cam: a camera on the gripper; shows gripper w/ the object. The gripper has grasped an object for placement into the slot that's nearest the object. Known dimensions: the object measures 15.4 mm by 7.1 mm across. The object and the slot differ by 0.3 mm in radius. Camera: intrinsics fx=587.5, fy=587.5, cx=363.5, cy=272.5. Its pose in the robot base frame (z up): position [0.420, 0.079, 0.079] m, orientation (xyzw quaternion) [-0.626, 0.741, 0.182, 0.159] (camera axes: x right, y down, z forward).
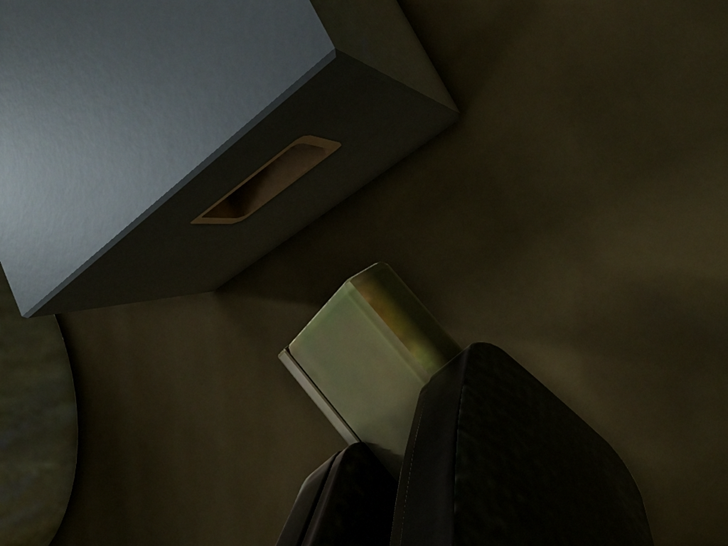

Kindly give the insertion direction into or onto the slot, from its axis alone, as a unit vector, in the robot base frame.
[0.94, 0.33, 0.00]
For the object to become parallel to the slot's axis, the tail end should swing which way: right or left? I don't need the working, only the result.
left
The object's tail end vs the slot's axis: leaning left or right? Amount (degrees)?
right, 14 deg
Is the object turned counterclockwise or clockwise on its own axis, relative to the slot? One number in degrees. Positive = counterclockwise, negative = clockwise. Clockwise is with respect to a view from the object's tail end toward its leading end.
15
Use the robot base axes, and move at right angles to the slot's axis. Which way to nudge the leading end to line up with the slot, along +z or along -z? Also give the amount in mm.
-z, 3.2 mm
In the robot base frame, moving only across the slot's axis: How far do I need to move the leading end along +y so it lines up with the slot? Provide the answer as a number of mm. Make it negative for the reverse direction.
1.9
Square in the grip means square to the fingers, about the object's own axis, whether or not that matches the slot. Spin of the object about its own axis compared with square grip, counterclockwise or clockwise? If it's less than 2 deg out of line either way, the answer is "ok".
counterclockwise
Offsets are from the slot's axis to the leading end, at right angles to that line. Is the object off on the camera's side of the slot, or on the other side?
the camera's side
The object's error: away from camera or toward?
Toward the camera.
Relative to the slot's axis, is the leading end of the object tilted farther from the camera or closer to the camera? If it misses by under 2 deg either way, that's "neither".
neither
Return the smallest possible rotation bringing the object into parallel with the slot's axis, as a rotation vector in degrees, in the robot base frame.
[-2, 6, -12]
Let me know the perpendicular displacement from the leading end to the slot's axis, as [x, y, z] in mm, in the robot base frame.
[-0.7, 1.9, -3.2]
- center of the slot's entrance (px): (266, 183)
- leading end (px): (328, 307)
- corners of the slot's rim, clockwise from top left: (200, 217), (296, 141), (332, 149), (242, 218)
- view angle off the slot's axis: 69 deg
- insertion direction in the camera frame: [-0.45, -0.88, 0.16]
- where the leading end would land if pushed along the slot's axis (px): (262, 172)
